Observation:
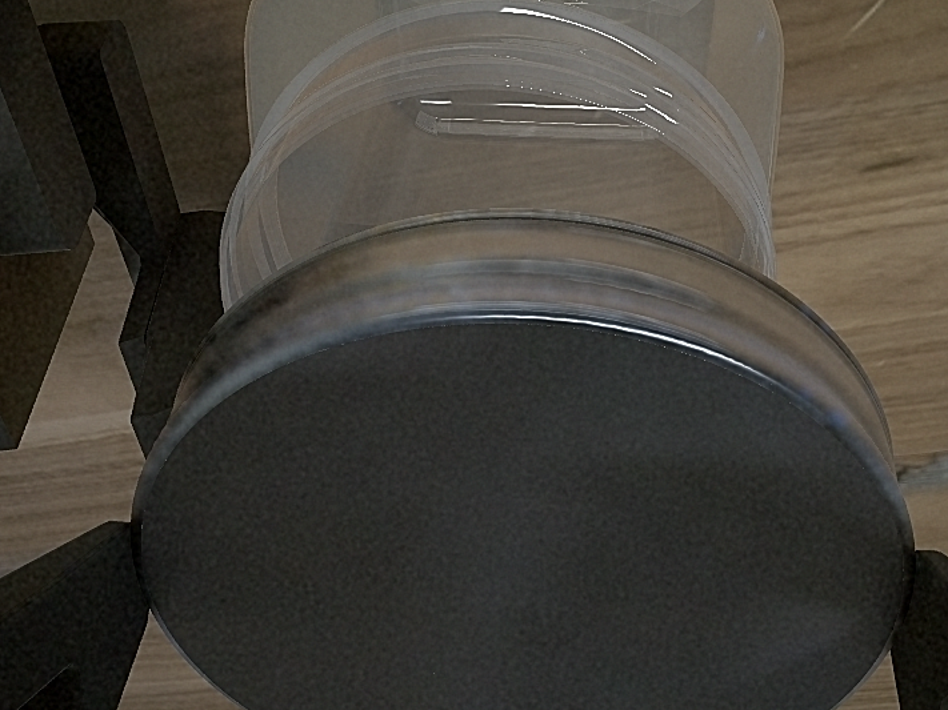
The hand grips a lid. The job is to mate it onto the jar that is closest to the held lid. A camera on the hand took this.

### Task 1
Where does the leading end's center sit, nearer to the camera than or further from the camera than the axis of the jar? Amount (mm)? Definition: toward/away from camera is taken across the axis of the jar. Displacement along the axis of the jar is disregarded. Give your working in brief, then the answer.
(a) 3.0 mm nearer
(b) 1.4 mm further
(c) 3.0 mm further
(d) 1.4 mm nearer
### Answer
Leading end at (533, 499), jar at (499, 326)
Gap along the axis ≈ 27.5 mm
Pushed straight on, it lands at (545, 346)
Its miss has a component of 15.2 px further from the camera
Scale that way ≈ 5.15 px/mm
Offset = 15.2 / 5.15 = 3.0 mm
Answer: c
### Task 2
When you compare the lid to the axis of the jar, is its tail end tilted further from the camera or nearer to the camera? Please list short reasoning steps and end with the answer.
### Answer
If it were straight, the lid would be seen about 52° from end-on
It's seen about 50° from end-on
Its tail end leans 52 - 50 = 2° nearer to the camera, so its leading end points further from the camera
Answer: Nearer
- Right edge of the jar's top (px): (770, 353)
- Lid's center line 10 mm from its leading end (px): (527, 569)
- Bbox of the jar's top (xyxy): [217, 79, 775, 501]
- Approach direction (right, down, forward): [0.01, -0.60, 0.80]
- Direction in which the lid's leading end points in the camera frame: [0.02, -0.57, 0.82]
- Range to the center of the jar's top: 14.0 cm
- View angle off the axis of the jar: 42°
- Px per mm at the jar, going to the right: 7.0
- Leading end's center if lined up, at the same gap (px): (478, 479)
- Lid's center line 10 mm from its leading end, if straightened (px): (527, 570)
